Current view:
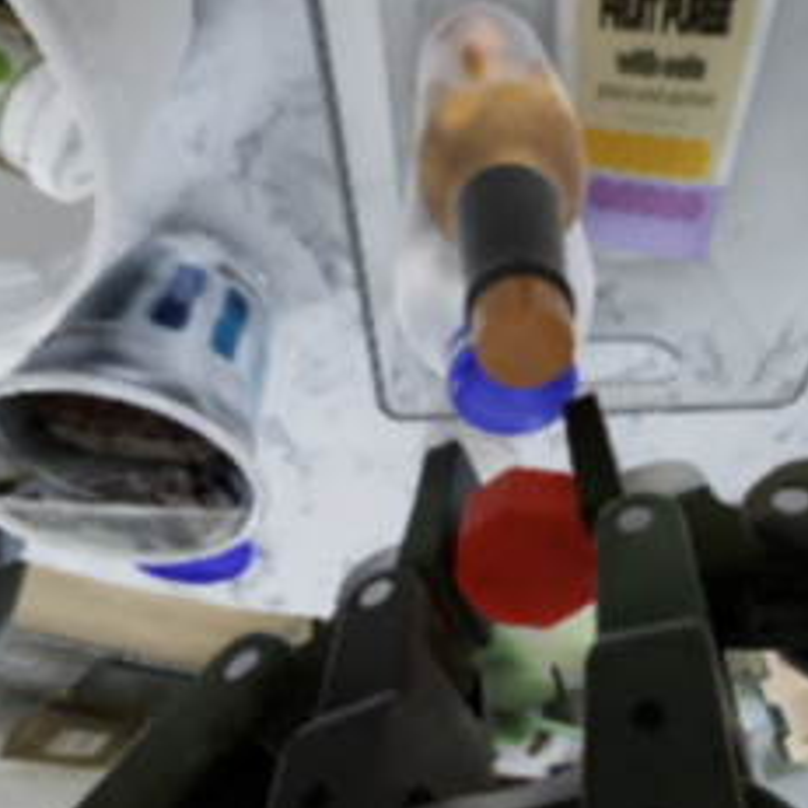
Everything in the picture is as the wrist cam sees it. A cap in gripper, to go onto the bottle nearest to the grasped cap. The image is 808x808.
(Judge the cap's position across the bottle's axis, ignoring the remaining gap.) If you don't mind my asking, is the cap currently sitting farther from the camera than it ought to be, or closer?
farther
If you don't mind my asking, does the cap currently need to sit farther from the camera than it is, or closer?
closer
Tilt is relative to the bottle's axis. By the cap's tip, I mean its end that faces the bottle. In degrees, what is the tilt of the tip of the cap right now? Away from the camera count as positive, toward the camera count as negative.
+23.1°
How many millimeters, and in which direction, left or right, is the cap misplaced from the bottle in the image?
4.1 mm, left
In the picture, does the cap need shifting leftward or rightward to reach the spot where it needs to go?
It needs shifting rightward.
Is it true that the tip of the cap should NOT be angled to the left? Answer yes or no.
no
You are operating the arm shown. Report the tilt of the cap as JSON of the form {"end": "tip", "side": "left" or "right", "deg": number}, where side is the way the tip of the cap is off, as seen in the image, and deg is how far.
{"end": "tip", "side": "right", "deg": 5.1}
